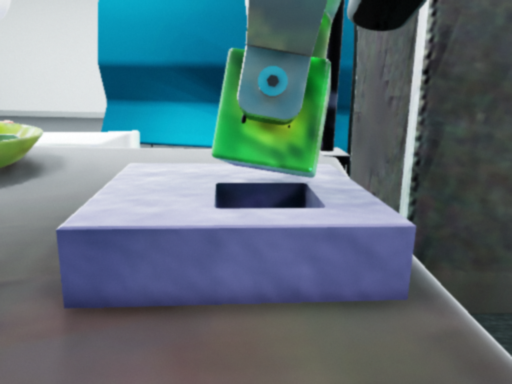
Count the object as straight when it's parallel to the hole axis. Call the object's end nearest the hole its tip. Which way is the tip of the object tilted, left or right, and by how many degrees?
Left, 8 degrees
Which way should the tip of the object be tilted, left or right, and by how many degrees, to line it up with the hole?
Right, 8 degrees
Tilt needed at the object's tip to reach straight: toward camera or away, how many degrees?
Away, 14°
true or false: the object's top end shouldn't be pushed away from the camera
true
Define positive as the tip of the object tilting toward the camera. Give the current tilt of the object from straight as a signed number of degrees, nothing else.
14
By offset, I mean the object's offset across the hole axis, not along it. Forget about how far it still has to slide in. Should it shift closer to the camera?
Yes
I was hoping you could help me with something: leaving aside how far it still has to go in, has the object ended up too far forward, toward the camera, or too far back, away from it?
back
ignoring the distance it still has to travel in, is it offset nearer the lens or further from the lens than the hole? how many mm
further from the lens, 6.7 mm
